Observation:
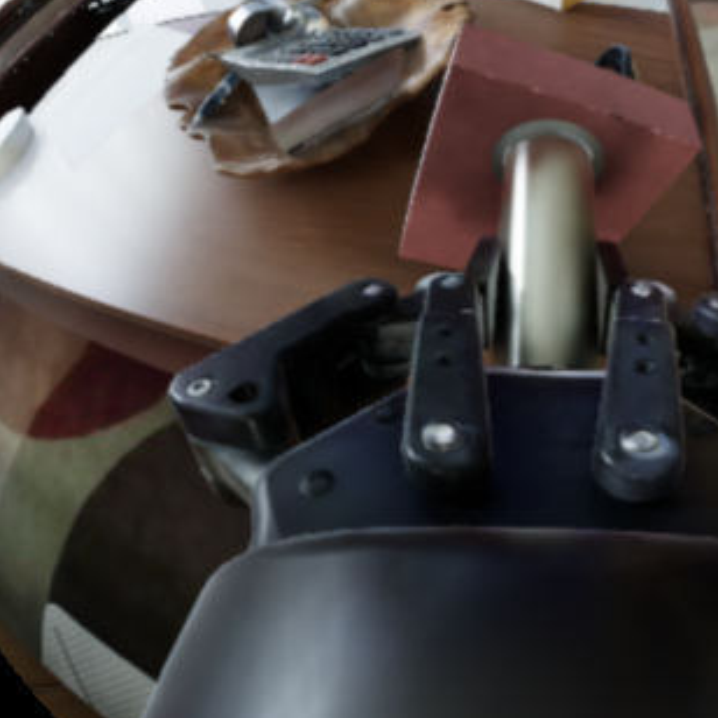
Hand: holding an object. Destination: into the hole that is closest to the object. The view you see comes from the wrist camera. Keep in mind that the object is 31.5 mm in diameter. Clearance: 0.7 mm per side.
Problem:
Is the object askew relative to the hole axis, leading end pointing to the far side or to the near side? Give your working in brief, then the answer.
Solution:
If it were straight, the object would be seen about 45° from end-on
It's seen about 50° from end-on
Its back end leans 50 - 45 = 5° to the far side, so its leading end points to the near side
=> near side

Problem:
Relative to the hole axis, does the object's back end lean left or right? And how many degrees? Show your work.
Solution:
Leading end at (548, 166)
50 mm back along its center line: (547, 293)
If it were straight, that would be at (549, 287)
The difference has a component of 1.9 px left
At about 3.34 px/mm, that's 1.9 / 3.34 = 0.6 mm
Its back end leans asin(0.6 / 50) = 1° that way, so its leading end points right
=> left, 1°
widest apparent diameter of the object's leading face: 88 px
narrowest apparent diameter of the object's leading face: 57 px
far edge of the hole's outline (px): (547, 192)
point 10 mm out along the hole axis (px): (547, 183)
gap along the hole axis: 1.8 mm
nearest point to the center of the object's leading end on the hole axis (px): (547, 166)
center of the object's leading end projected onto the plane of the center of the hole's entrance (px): (548, 162)
